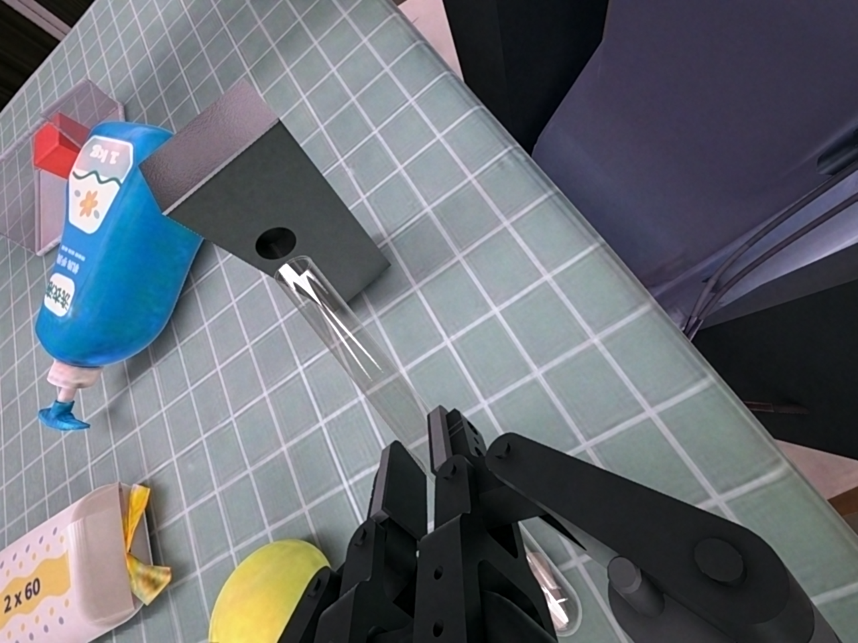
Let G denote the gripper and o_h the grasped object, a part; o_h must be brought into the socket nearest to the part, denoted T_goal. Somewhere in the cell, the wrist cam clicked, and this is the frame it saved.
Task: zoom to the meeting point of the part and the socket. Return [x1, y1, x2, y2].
[150, 190, 380, 420]
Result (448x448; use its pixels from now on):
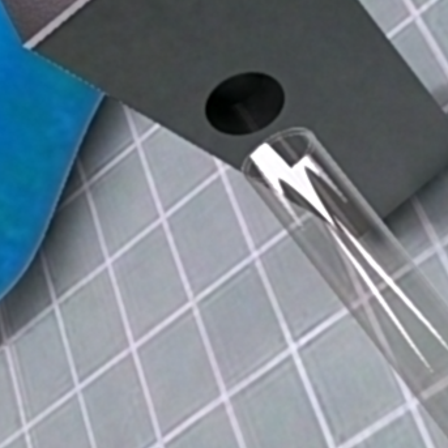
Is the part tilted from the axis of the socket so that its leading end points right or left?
left
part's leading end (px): (278, 154)
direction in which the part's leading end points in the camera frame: [-0.63, -0.77, 0.10]
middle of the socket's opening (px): (246, 104)
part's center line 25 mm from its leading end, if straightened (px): (326, 226)
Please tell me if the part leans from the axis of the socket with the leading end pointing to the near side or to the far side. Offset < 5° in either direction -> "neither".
near side
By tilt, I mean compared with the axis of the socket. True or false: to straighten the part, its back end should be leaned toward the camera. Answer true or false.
true
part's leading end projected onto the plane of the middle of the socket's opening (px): (239, 96)
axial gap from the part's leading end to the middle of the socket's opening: 22.5 mm
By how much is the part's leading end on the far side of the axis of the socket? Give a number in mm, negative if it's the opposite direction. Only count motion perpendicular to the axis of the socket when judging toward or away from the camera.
-3.5
